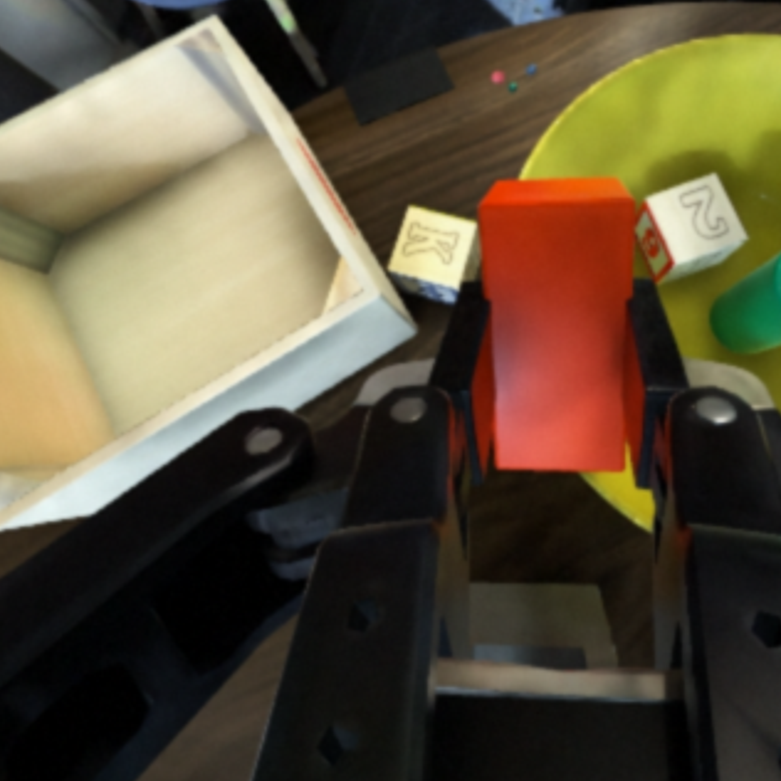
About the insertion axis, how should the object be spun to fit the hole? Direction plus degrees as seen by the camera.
CCW 3.7°
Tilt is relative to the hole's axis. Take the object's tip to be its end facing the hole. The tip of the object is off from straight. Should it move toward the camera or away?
toward
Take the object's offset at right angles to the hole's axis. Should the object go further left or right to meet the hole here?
left
